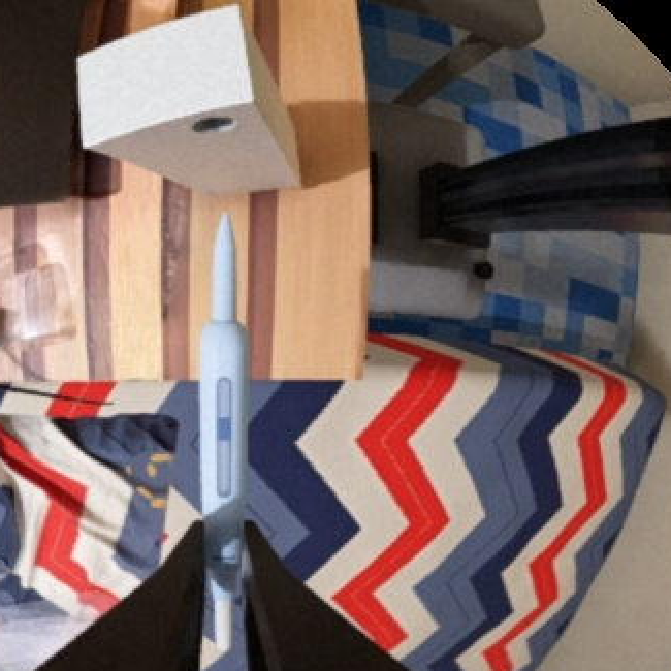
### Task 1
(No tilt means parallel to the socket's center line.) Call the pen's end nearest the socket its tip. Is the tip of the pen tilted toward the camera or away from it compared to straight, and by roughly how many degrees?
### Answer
Away from the camera, 4°
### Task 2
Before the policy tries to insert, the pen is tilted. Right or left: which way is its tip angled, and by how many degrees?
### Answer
Right, 7 degrees
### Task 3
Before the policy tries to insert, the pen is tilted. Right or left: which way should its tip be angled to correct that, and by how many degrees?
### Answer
Left, 7 degrees
